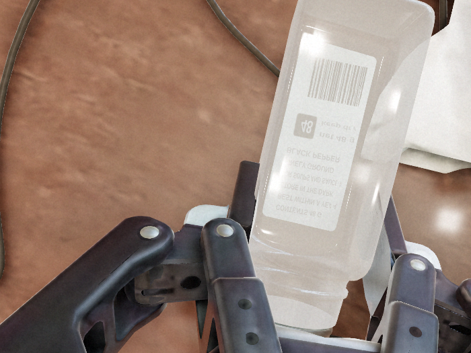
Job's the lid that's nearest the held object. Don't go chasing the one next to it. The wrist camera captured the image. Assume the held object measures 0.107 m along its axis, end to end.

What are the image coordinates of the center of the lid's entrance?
(272, 313)
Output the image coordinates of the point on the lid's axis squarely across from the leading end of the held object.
(274, 306)
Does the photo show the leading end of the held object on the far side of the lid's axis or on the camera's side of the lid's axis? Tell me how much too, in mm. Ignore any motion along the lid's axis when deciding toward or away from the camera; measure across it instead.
Hard to tell from this view: somewhere between 7 mm to the camera's side and 4 mm to the far side. A closer look or another angle would help.
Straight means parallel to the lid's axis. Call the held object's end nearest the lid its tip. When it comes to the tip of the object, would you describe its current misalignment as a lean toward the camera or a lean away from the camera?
Away
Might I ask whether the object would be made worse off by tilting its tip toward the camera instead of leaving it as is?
No
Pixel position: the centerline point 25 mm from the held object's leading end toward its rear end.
(303, 243)
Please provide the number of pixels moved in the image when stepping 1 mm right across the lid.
2.7
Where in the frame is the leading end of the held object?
(286, 311)
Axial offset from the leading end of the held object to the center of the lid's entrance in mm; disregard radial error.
3 mm
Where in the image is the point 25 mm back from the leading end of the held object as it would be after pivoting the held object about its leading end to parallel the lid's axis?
(303, 243)
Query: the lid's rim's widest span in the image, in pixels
116
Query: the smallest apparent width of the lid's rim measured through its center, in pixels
17
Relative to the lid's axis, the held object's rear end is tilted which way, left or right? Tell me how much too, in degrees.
0 degrees
